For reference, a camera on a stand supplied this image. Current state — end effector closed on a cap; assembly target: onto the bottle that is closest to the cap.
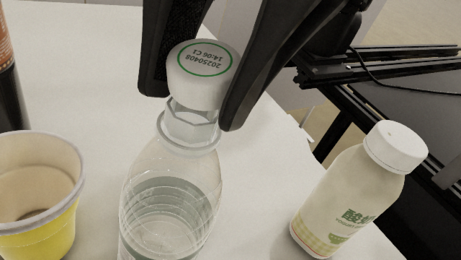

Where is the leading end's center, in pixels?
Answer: (204, 85)

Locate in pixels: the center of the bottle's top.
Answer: (195, 105)

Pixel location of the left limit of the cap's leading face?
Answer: (169, 80)

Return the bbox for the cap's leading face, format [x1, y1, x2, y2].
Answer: [168, 62, 239, 111]

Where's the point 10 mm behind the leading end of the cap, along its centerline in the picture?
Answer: (204, 67)

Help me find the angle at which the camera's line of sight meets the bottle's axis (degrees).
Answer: 52

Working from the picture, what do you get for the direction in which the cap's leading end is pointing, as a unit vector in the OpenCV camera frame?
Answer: [-0.09, 0.63, 0.77]

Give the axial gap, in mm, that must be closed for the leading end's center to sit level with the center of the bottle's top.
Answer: 10.0 mm

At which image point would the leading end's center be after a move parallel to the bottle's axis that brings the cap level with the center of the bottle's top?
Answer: (199, 103)

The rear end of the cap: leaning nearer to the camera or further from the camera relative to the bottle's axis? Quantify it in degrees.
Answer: 9° nearer

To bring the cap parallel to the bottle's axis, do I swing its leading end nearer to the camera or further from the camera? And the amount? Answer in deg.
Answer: 9° nearer

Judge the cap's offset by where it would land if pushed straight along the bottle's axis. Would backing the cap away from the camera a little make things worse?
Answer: Yes

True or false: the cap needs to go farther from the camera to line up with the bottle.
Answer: False

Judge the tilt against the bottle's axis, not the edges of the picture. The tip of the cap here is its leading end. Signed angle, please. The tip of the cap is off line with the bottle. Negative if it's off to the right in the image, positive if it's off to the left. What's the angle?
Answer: -10°
